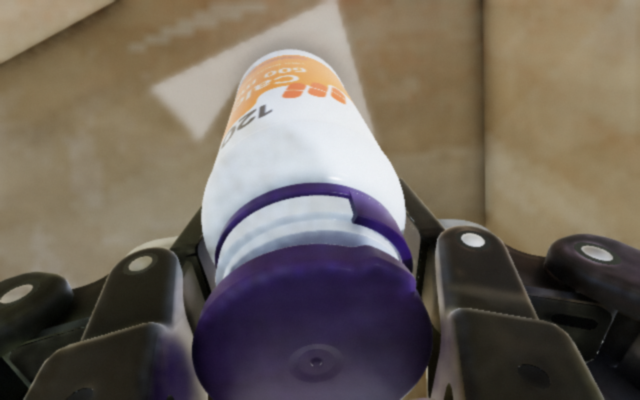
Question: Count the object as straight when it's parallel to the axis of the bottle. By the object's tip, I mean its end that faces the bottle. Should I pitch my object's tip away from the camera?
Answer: No.
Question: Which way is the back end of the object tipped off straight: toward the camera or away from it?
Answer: The back end is tipped toward the camera.
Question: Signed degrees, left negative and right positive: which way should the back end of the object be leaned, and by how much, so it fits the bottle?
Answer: +2°
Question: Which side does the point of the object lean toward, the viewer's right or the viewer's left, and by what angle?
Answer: The viewer's right, 2°
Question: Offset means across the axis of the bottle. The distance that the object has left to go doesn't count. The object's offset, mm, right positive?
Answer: -0.7 mm
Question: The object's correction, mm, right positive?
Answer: 0.7 mm
